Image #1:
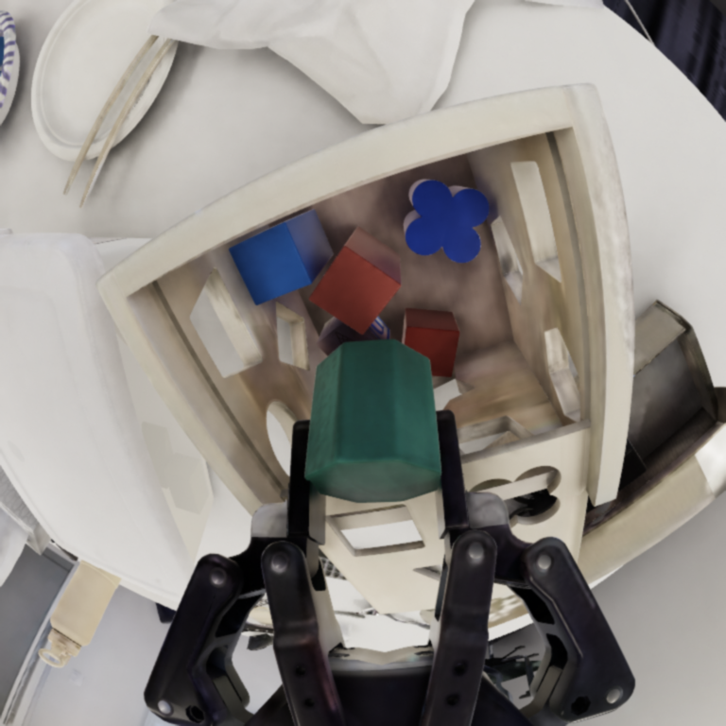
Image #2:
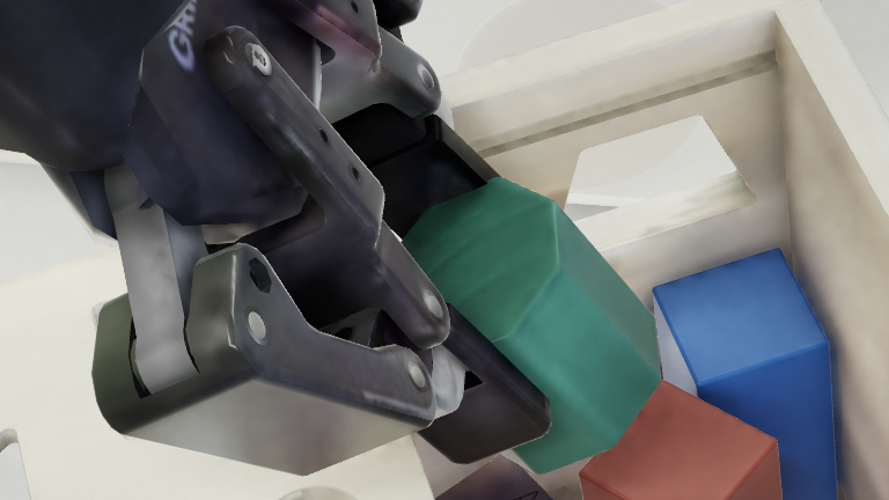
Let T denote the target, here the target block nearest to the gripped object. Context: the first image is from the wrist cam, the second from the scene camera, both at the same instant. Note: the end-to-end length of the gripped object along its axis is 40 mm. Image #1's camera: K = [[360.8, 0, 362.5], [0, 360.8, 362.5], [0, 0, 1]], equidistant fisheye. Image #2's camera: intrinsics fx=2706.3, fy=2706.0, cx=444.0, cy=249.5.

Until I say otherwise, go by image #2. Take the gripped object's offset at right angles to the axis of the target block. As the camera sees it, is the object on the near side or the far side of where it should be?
the near side
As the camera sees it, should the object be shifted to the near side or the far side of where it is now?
the far side
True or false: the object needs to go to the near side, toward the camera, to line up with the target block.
False
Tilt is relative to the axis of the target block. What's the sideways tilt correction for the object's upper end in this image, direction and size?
Right, 22.6°
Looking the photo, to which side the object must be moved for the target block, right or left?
Right
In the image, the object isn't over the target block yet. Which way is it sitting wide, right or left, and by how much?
Left, 18.6 mm
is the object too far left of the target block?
yes
